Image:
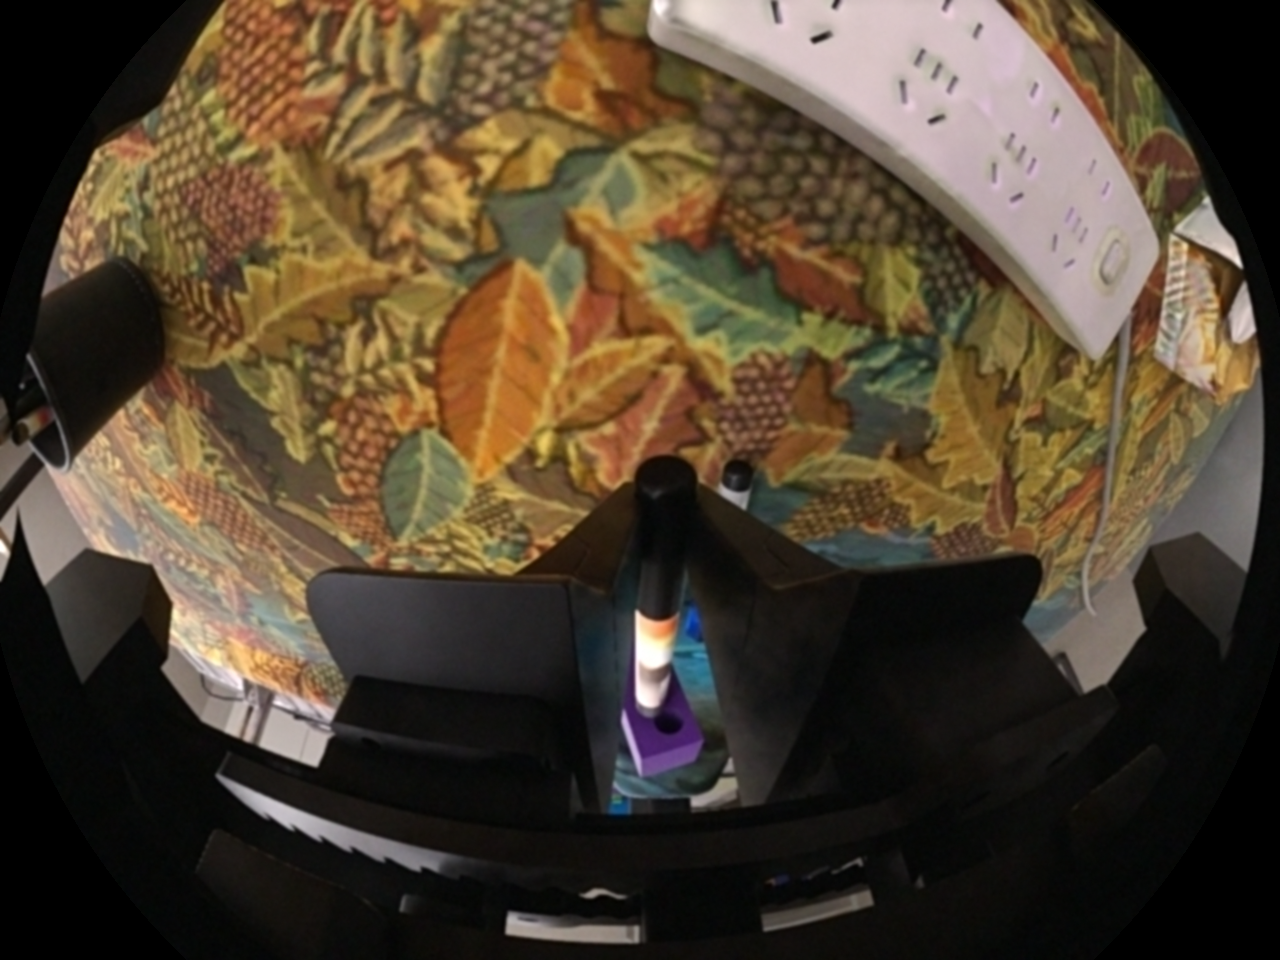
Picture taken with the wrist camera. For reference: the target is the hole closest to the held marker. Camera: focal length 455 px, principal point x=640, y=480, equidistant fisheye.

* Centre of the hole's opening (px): x=669, y=720
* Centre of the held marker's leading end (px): x=650, y=706
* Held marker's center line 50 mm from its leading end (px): x=653, y=657
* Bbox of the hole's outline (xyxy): [653, 706, 684, 734]
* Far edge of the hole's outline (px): x=670, y=706
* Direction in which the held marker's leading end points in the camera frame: [-0.01, 0.75, 0.66]
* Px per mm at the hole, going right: 2.3
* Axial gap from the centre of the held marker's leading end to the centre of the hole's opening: 2 mm
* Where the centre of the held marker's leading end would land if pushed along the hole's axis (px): x=650, y=707

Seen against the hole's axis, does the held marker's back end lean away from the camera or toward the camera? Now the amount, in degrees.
Toward, 1°

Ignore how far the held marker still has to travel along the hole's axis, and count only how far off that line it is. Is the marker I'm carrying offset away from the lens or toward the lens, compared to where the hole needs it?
It's offset away from the lens.

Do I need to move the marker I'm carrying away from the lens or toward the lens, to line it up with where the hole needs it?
I need to move it toward the lens.

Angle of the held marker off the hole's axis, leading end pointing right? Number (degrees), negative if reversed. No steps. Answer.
-1

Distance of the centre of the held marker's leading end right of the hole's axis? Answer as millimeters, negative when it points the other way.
-9

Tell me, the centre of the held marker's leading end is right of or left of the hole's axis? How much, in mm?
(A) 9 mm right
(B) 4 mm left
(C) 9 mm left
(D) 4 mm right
C
